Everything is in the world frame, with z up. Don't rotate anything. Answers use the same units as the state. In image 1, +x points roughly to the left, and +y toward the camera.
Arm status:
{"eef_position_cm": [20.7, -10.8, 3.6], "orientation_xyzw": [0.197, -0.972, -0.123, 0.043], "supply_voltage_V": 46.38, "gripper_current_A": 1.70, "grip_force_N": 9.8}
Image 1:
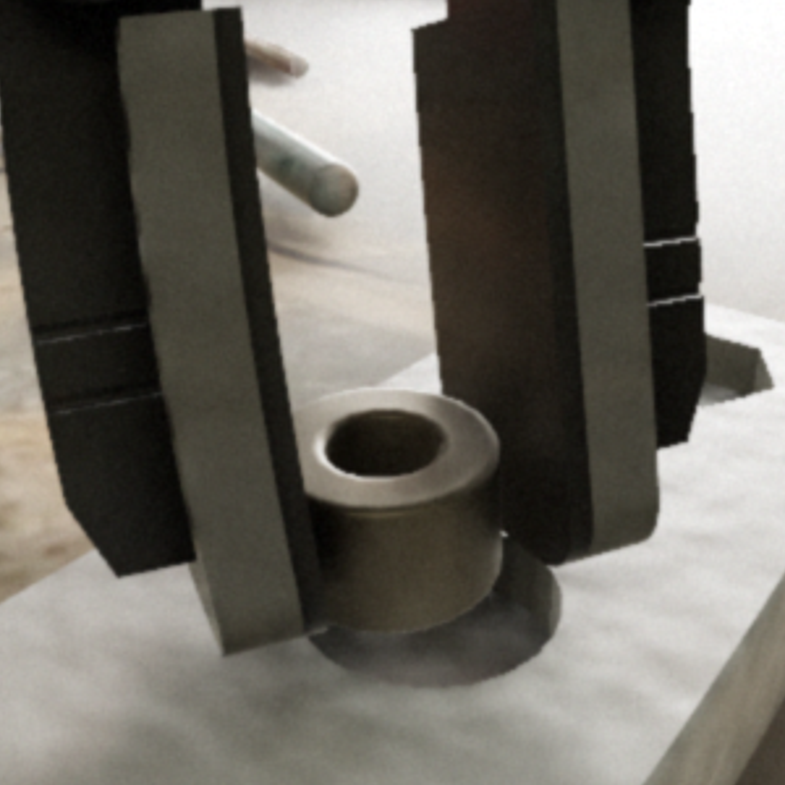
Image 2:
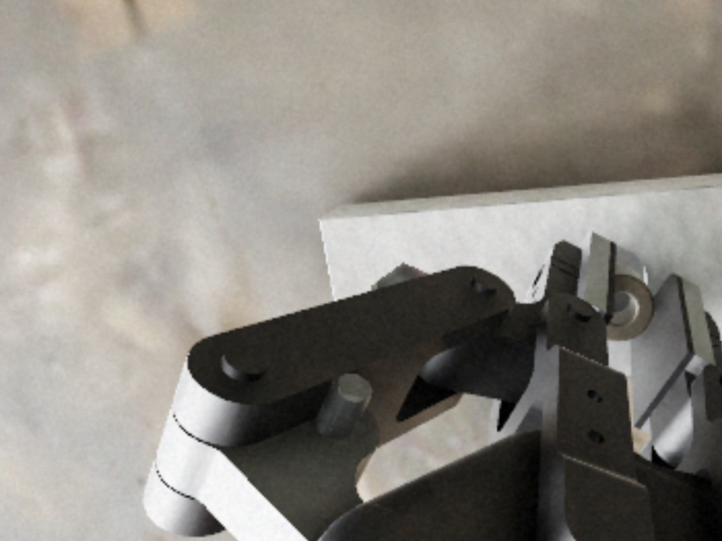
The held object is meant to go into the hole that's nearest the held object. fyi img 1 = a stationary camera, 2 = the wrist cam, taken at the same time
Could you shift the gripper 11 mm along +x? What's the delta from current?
[1.1, 0.0, 0.0]
